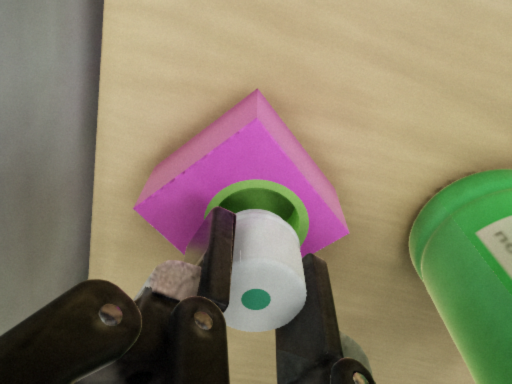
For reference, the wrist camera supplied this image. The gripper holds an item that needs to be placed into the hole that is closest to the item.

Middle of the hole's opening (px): (256,225)
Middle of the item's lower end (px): (254,238)
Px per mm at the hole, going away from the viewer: 2.3
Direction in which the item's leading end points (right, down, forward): [-0.02, -0.51, 0.86]
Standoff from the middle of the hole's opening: 4.9 mm
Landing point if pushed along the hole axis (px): (254,230)
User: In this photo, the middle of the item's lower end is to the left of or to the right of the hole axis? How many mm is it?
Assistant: 0.5 mm left
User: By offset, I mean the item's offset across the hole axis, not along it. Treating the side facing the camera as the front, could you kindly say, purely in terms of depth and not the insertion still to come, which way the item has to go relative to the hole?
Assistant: Toward the front
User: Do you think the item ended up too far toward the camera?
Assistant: No
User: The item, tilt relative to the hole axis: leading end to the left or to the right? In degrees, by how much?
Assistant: 1° left
